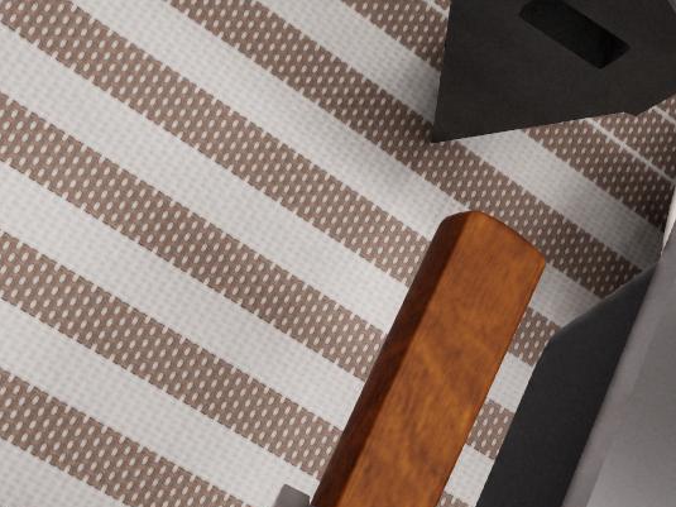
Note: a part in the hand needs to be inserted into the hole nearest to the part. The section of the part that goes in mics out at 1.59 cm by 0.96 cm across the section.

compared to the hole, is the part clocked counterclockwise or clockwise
clockwise

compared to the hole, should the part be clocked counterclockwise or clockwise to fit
counterclockwise

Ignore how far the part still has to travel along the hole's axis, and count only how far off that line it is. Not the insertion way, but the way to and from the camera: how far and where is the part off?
1.6 mm too far from the camera

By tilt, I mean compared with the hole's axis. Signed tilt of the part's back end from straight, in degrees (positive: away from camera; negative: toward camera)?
-4°

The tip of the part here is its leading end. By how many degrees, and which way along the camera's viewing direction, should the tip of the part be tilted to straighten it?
4° toward the camera

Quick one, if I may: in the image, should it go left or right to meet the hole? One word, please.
left
